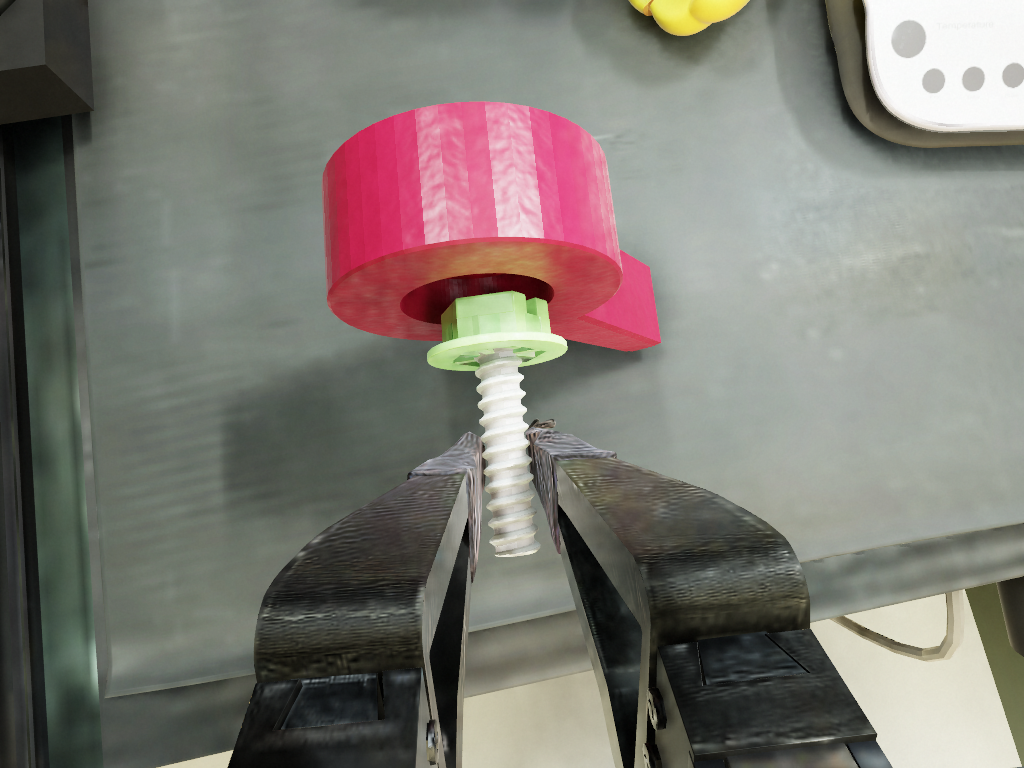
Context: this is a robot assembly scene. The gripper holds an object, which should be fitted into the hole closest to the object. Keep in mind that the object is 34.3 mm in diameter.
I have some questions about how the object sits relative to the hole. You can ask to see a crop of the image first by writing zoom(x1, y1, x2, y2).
zoom(250, 140, 700, 590)
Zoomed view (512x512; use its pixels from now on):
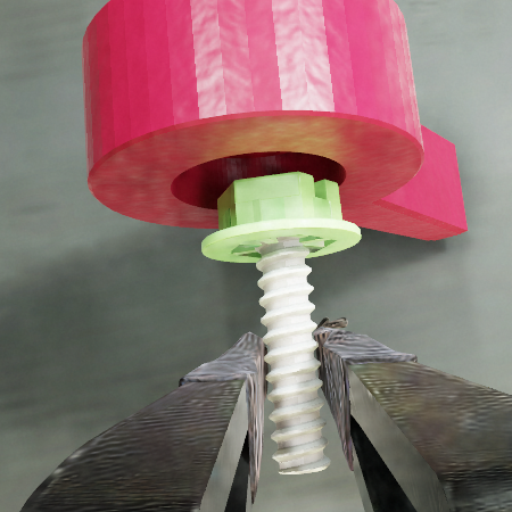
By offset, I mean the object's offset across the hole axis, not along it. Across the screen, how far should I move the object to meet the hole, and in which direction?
3.6 mm to the left
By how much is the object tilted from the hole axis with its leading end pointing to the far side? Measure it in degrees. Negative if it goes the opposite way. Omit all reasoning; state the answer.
-1.8
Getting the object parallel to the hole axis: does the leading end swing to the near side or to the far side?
Far side
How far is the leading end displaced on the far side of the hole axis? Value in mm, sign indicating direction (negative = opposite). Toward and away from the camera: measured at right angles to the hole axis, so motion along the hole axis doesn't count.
3.1
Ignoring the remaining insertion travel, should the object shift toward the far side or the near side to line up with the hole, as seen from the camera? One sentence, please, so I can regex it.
It should shift toward the near side.
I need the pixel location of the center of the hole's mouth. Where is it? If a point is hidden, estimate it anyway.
(259, 184)
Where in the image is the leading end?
(276, 190)
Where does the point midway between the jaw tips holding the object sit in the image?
(290, 342)
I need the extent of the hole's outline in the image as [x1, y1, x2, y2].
[170, 151, 346, 210]
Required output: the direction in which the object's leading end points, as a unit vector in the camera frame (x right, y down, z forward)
[-0.09, -0.98, 0.15]
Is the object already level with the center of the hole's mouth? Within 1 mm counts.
Yes
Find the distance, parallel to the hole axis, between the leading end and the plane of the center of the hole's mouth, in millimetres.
0.6 mm
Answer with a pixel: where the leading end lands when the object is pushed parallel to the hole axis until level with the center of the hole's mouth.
(276, 187)
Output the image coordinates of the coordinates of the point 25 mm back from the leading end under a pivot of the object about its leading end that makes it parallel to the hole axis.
(287, 302)
